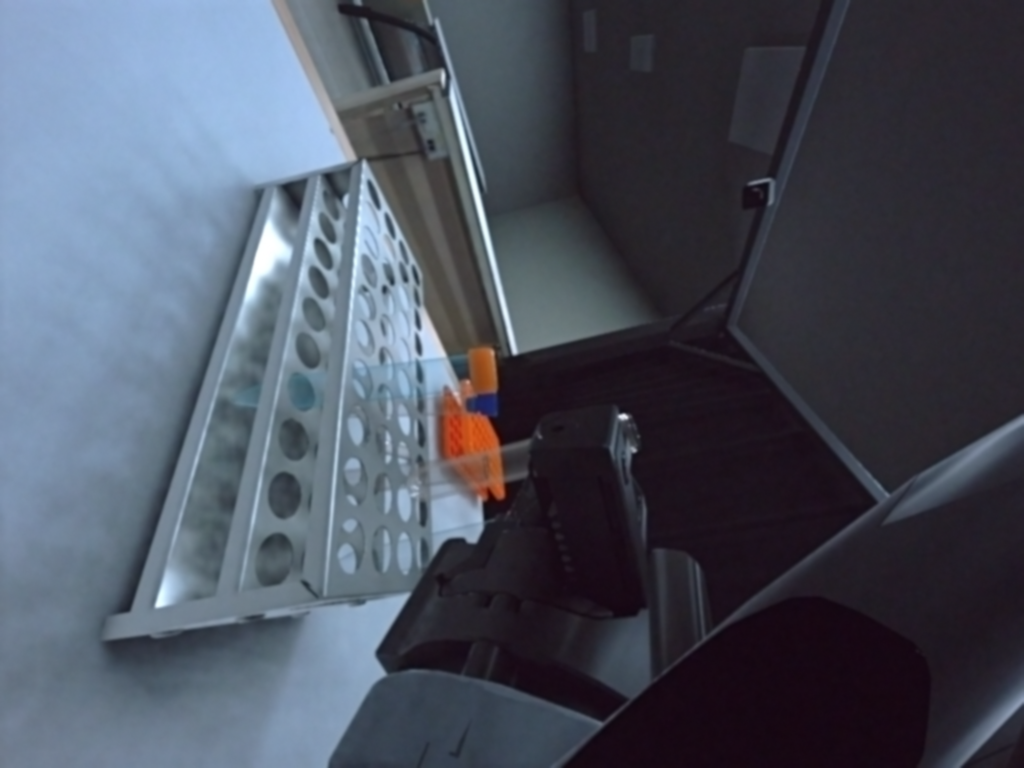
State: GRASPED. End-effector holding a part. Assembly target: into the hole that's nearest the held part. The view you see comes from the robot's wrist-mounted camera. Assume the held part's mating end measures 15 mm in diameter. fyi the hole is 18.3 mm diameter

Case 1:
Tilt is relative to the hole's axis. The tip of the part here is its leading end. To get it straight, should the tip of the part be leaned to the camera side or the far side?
Lean it 4° to the camera side.

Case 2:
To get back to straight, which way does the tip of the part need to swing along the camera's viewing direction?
Toward the camera

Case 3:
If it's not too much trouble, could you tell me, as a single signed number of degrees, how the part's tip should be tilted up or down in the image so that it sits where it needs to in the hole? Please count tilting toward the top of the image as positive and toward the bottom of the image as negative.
+3°

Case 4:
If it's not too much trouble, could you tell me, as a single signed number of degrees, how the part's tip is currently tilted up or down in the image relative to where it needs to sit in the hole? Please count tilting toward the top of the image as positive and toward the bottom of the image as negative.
-3°

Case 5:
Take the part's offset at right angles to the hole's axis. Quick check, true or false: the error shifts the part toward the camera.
True

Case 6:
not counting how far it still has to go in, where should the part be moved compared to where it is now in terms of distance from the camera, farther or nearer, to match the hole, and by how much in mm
farther, 1.7 mm
